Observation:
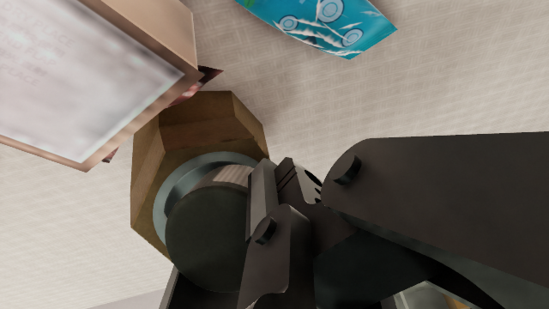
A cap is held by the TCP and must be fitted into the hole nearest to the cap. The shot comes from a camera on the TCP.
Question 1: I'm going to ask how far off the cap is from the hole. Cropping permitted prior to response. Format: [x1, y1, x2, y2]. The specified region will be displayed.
[110, 59, 360, 309]
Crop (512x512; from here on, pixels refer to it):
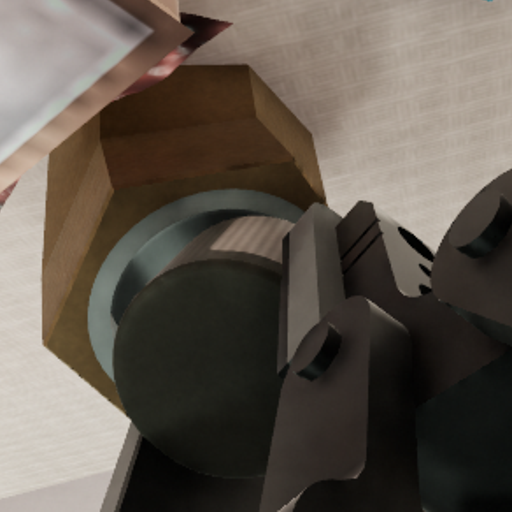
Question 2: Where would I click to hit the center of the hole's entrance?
(221, 306)
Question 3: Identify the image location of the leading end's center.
(261, 307)
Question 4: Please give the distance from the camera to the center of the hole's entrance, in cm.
12.3 cm
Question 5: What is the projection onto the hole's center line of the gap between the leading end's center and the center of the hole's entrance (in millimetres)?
7.3 mm
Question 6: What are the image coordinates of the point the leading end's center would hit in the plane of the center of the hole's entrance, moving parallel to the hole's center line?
(249, 285)
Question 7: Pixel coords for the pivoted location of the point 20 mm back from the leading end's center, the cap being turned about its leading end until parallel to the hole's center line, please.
(301, 383)
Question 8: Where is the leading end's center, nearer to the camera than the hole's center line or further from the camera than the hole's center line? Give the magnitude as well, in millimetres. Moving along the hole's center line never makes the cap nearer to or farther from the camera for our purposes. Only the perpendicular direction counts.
Nearer, 1.2 mm
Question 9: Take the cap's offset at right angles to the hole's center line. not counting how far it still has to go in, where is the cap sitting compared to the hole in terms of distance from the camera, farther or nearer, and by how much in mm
nearer, 1.2 mm
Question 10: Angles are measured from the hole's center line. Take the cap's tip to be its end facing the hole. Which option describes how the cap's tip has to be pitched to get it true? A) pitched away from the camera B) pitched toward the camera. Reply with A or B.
B
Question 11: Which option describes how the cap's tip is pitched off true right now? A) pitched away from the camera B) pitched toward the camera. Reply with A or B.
A
